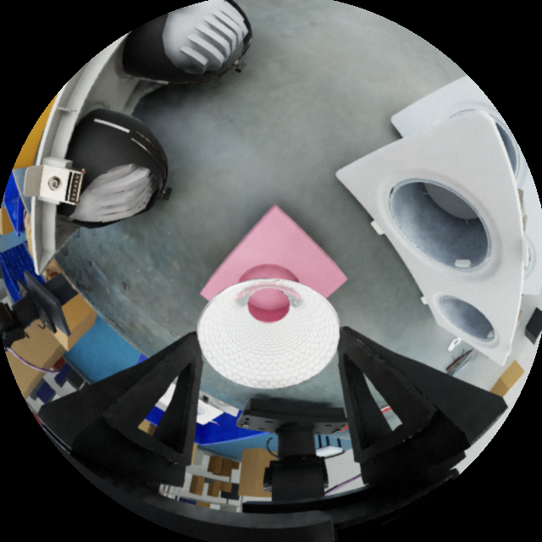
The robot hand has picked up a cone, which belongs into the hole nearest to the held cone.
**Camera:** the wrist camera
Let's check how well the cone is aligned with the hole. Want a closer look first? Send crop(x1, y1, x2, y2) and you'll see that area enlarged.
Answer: crop(170, 220, 360, 410)
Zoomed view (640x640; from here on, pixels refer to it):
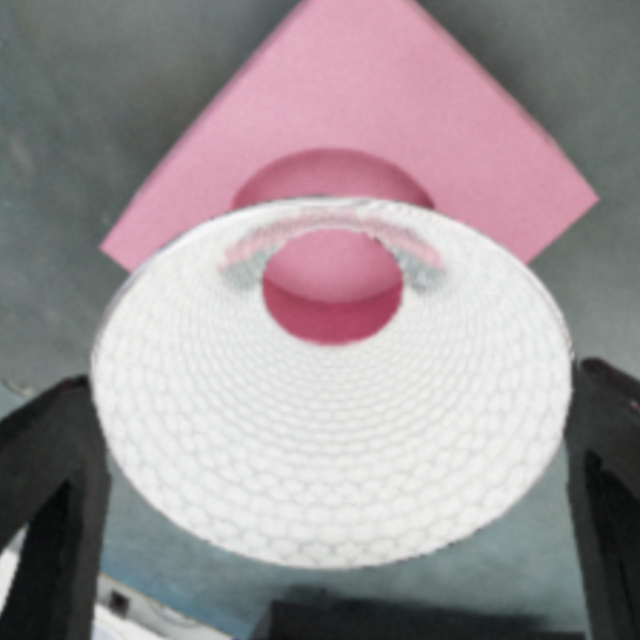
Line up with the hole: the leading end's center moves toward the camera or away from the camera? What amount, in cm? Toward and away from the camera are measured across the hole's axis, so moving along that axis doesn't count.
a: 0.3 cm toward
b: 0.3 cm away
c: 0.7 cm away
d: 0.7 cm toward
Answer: c
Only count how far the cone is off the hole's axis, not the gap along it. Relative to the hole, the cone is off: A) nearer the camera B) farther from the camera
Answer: A
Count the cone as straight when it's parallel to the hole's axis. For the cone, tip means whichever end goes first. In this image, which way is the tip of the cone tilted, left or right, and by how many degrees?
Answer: Left, 2 degrees
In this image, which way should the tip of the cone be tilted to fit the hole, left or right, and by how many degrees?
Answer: Right, 2 degrees
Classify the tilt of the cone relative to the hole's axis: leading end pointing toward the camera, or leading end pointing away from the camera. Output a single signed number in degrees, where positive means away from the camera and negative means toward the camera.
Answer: 4
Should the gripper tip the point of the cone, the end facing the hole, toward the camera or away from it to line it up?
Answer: Toward the camera
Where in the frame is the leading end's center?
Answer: (332, 289)
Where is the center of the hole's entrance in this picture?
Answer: (332, 253)
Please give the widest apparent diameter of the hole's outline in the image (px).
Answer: 225
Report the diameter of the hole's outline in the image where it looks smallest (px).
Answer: 193
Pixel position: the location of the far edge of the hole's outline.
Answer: (327, 342)
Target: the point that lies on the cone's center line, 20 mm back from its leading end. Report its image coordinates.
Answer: (332, 347)
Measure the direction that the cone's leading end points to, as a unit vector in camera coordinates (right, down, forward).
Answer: [-0.01, -0.34, 0.94]
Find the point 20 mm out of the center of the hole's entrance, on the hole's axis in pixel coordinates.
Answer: (329, 301)
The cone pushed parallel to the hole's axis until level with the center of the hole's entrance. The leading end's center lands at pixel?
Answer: (335, 228)
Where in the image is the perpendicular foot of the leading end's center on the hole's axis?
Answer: (328, 316)
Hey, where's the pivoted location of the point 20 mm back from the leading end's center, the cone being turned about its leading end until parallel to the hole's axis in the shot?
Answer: (328, 353)
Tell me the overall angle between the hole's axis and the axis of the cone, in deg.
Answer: 4
